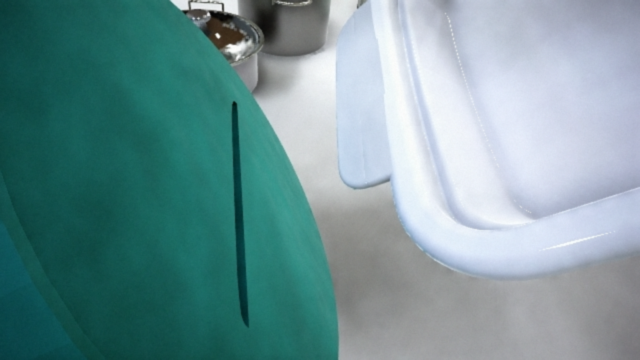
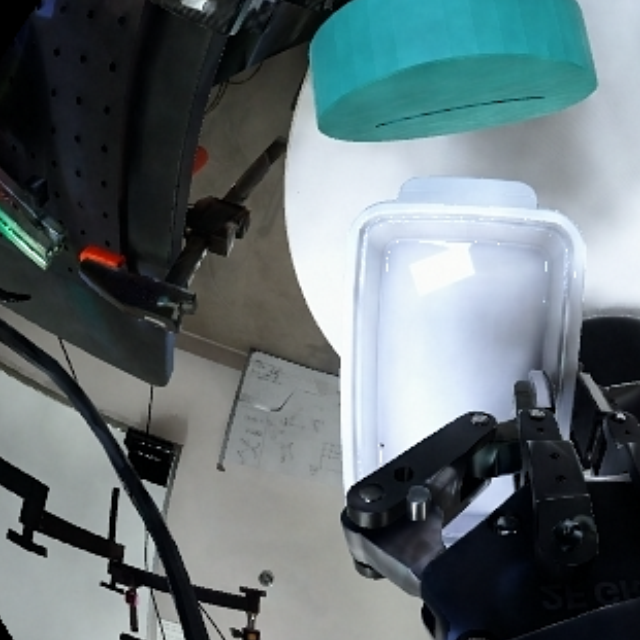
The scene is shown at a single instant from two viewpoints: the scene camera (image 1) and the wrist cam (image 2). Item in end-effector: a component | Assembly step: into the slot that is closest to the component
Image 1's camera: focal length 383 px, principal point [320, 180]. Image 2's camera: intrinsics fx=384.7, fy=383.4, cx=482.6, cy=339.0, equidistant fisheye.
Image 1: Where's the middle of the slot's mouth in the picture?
[237, 183]
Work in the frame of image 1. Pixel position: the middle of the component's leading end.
[336, 100]
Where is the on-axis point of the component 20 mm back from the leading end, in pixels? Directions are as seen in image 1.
[414, 51]
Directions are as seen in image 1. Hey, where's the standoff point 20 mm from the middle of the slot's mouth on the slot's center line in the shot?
[304, 150]
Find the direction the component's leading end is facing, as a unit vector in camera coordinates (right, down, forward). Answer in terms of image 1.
[-0.76, 0.39, 0.51]
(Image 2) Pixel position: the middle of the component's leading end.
[468, 177]
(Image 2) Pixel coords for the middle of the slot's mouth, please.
[458, 108]
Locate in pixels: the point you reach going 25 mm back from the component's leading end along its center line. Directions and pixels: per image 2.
[464, 235]
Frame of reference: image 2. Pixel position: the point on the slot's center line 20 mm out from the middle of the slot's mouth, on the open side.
[465, 150]
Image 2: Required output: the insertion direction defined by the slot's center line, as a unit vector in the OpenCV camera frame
[-0.15, -0.93, -0.34]
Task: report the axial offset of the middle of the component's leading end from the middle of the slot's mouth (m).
0.0333
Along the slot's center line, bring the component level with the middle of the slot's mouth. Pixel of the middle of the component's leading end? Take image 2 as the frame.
[456, 103]
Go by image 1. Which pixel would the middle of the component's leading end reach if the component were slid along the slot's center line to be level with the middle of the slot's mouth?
[215, 162]
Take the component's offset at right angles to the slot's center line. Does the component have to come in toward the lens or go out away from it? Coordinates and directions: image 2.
out
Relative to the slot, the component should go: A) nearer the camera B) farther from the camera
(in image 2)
B
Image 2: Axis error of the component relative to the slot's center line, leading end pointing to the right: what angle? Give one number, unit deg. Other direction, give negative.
12.7
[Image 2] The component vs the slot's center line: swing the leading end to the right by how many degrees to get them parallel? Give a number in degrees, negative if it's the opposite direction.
-12.7
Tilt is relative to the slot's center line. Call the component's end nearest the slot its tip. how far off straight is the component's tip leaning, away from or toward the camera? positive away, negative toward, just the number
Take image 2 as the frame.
+14.3°
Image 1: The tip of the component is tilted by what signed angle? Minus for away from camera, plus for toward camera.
-18.7°
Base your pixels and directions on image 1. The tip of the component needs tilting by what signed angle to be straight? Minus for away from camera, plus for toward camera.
+18.7°
